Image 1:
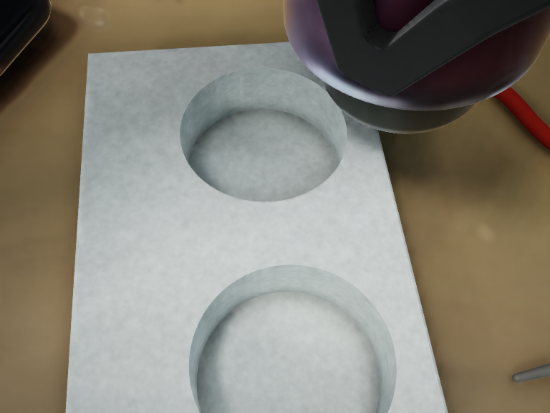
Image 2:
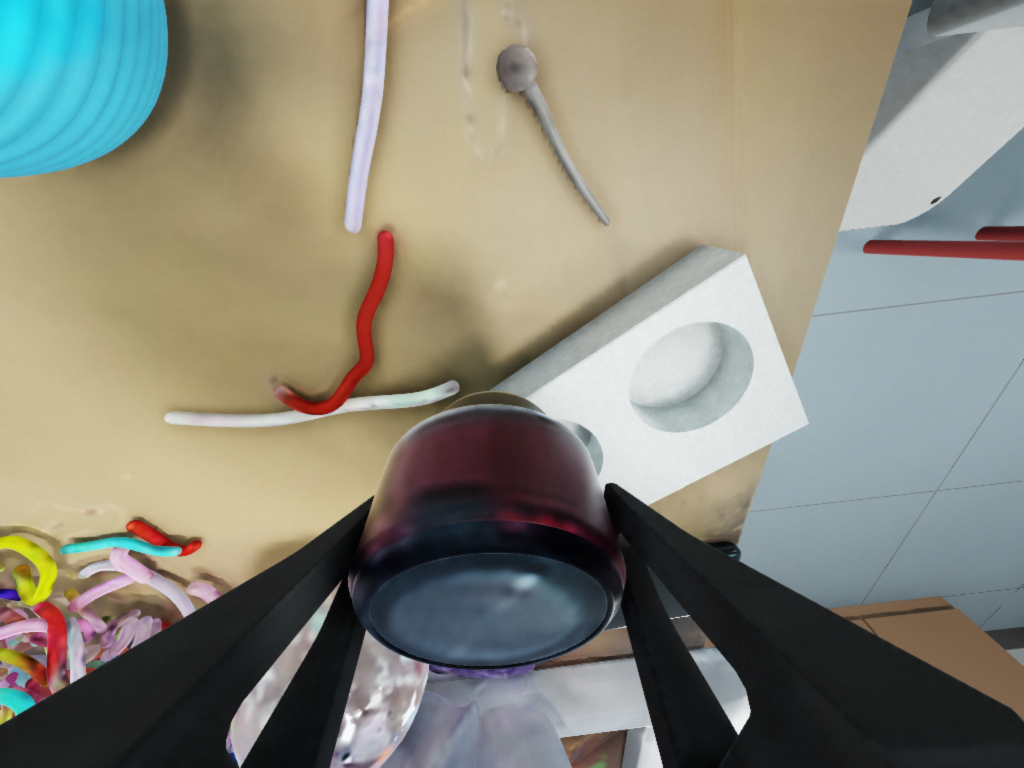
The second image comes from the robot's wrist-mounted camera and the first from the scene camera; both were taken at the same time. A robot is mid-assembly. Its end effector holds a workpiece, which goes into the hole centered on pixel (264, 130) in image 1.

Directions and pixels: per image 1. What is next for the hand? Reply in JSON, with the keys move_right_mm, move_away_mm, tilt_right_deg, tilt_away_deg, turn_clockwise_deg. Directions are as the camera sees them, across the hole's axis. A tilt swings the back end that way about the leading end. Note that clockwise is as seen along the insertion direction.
{"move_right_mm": -39.3, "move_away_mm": -14.2, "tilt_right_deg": 4, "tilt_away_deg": -2, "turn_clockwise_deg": 0}
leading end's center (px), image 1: [399, 78]
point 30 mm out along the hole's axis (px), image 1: [265, 66]
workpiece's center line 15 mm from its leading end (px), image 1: [407, 40]
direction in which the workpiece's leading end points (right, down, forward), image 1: [0.03, 0.52, 0.86]
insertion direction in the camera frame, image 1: [-0.03, 0.48, 0.88]
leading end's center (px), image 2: [493, 437]
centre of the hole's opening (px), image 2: [548, 464]
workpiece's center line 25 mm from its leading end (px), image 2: [493, 487]
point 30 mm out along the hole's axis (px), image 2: [558, 513]
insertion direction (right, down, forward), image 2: [-0.05, -0.47, 0.88]
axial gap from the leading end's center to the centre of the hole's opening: 19.5 mm
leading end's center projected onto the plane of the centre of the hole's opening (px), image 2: [493, 410]
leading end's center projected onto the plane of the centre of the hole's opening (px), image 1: [386, 117]
